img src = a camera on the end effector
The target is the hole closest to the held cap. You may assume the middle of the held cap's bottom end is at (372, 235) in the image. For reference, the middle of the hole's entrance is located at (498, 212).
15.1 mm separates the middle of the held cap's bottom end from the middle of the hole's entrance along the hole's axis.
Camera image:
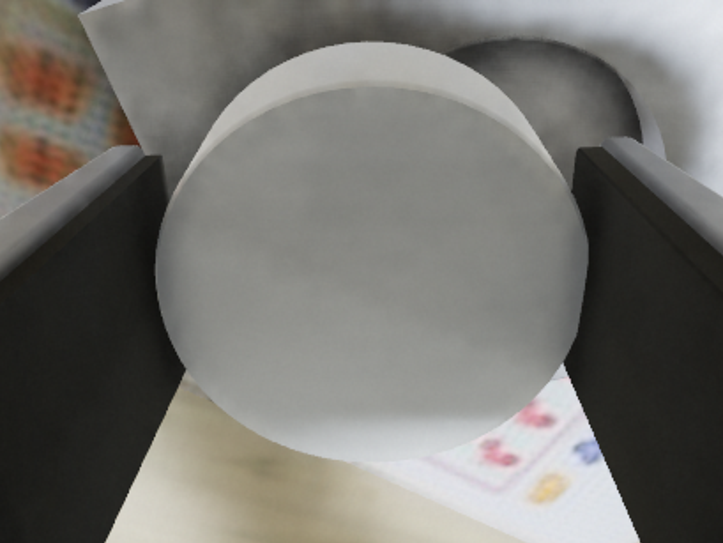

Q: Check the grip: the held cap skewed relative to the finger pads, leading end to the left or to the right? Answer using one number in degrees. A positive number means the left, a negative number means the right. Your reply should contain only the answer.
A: 1

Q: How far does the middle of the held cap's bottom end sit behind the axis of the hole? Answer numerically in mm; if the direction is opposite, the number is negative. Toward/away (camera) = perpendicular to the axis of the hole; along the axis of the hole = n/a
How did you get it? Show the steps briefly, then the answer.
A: Leading end at (372, 235), hole at (498, 212)
Gap along the axis ≈ 15.1 mm
Pushed straight in, it lands at (372, 193)
Its miss has a component of 45.2 px toward the viewer
Scale that way ≈ 5.67 px/mm
Offset = 45.2 / 5.67 = 8.0 mm
Answer: -8.0

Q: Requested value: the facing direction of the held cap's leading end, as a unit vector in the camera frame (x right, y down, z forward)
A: [-0.02, -0.55, 0.83]

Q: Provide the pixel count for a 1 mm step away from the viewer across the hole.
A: 5.5
